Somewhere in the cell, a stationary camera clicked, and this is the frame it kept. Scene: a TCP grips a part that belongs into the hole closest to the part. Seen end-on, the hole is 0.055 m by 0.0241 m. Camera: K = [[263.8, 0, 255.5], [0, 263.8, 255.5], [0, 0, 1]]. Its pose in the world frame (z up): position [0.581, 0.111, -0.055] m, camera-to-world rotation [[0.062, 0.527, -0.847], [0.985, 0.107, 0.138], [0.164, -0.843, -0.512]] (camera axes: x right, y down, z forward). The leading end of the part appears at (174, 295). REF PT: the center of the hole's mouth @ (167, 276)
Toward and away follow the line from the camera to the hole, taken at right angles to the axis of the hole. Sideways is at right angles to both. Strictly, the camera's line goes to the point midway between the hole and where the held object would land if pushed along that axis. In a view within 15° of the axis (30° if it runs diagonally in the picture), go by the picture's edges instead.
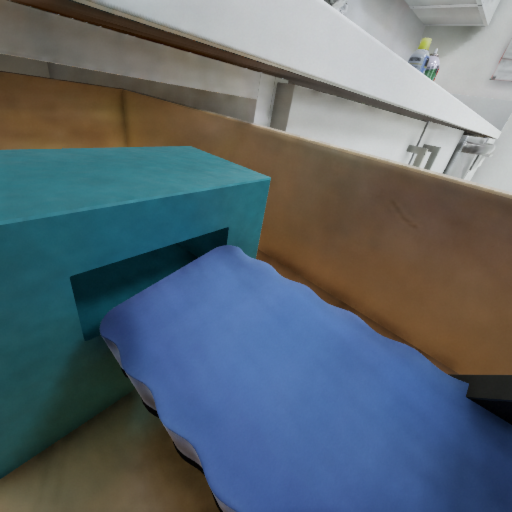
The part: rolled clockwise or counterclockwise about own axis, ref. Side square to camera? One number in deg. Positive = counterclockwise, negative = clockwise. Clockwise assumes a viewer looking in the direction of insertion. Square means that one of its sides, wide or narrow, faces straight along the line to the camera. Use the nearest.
-21

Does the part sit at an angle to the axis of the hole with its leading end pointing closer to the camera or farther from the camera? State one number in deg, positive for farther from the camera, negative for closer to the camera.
+1

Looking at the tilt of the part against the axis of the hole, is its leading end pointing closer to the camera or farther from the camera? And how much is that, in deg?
Farther, 1 degree

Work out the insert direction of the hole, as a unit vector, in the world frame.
[-0.71, -0.70, 0.00]

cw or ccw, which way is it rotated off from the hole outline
ccw

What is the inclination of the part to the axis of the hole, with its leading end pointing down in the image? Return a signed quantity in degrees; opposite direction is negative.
+1

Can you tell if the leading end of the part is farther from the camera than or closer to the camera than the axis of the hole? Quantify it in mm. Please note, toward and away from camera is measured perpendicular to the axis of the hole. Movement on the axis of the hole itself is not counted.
Farther, 8.0 mm

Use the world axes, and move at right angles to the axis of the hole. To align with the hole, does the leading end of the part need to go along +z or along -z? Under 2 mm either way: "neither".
+z

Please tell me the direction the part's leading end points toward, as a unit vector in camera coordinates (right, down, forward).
[-0.74, -0.43, 0.52]

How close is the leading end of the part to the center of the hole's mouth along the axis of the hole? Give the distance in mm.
1.8 mm

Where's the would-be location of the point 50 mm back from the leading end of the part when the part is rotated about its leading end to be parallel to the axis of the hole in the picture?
(283, 394)

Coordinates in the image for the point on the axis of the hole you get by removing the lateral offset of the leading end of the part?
(170, 279)

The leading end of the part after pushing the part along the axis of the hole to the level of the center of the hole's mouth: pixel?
(171, 293)
